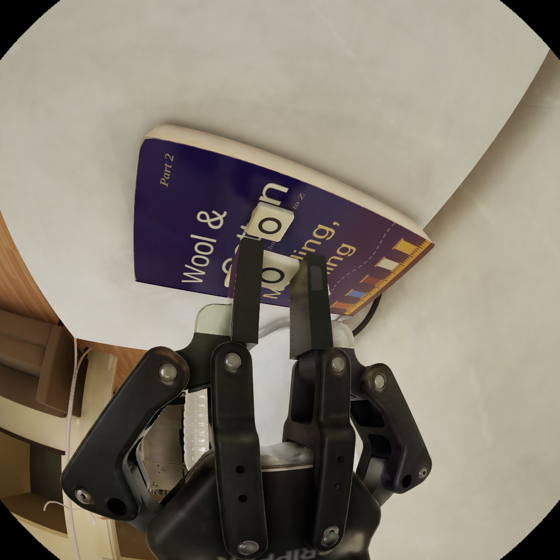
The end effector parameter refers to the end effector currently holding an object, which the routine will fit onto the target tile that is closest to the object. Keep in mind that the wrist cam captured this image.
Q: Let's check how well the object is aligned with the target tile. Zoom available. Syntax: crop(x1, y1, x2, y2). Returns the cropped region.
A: crop(220, 200, 350, 330)
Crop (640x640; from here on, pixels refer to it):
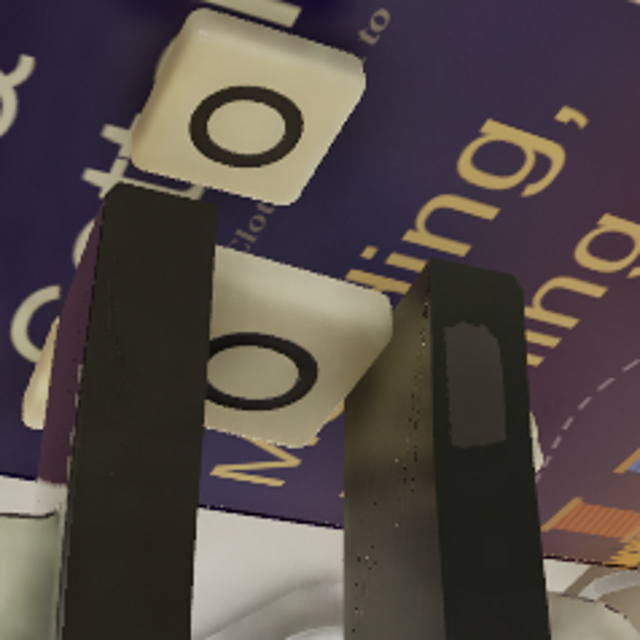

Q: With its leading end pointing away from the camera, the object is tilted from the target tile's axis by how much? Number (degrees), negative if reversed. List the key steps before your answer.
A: Leading end at [251, 335]
10 mm back along its center line: [253, 426]
If it were straight, that would be at [262, 426]
The difference has a component of 1.0 px closer to the camera
At about 6.92 px/mm, that's 1.0 / 6.92 = 0.1 mm
Its tail end leans asin(0.1 / 10) = 1° that way, so its leading end points farther from the camera
Answer: 1

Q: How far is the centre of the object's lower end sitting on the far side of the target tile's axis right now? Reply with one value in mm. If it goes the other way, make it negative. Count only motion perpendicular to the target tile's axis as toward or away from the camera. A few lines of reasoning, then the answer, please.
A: Leading end at [251, 335], target tile at [247, 126]
Gap along the axis ≈ 25.3 mm
Pushed straight on, it lands at [230, 147]
Its miss has a component of 18.4 px farther from the camera
Scale that way ≈ 7.35 px/mm
Offset = 18.4 / 7.35 = 2.5 mm
Answer: 2.5

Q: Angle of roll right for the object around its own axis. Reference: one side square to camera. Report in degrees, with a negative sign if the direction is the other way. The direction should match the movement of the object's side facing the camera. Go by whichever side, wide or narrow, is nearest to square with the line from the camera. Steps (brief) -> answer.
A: Across its leading end, its midline runs from [149, 308] to [347, 360]
Square to the camera, that would run from [144, 337] to [358, 332]
So it's rolled about 24° right
Answer: 24

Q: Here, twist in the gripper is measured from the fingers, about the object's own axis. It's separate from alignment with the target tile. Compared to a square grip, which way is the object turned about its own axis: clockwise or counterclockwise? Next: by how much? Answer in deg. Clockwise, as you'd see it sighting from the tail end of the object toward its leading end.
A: 5° clockwise

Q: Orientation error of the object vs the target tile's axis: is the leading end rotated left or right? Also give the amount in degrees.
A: 4° right

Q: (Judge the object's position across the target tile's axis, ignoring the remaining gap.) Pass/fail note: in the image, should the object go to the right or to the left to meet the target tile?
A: To the right

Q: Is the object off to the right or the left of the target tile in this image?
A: The left
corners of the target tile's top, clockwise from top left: [194, 27], [374, 82], [292, 213], [125, 171]
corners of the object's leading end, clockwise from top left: [189, 235], [397, 295], [303, 418], [115, 372]
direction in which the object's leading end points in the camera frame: [-0.04, -0.79, 0.61]
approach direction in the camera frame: [-0.11, -0.79, 0.60]
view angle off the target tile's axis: 40°
